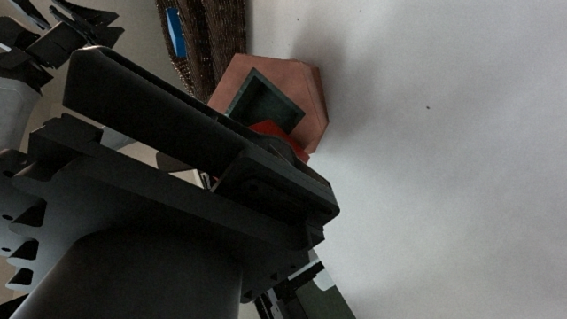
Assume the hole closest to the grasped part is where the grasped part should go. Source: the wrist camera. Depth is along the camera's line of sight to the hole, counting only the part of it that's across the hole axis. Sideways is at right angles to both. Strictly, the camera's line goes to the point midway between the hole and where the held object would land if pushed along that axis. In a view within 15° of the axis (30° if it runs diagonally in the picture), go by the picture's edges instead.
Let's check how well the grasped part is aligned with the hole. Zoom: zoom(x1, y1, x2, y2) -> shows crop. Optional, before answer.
zoom(150, 30, 410, 290)
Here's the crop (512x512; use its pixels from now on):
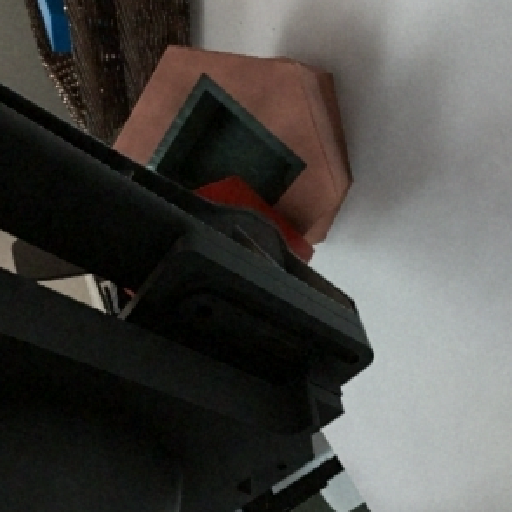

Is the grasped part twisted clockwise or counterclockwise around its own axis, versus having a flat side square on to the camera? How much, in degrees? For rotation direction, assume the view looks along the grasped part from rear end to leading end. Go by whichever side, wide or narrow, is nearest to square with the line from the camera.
Counterclockwise, 6.2 degrees
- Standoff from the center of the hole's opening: 1.3 mm
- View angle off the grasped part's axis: 26.7 degrees

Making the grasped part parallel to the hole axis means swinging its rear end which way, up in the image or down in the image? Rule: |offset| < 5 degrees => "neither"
neither

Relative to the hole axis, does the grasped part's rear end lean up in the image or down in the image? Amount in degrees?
0.0 degrees
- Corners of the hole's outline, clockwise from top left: (205, 88), (292, 166), (227, 245), (150, 176)
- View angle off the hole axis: 24.3 degrees
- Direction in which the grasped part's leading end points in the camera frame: [0.30, -0.31, 0.90]
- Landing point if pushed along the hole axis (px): (245, 247)
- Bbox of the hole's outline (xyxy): [150, 88, 292, 245]
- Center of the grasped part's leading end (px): (244, 248)
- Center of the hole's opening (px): (217, 171)
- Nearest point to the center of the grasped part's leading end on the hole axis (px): (216, 172)
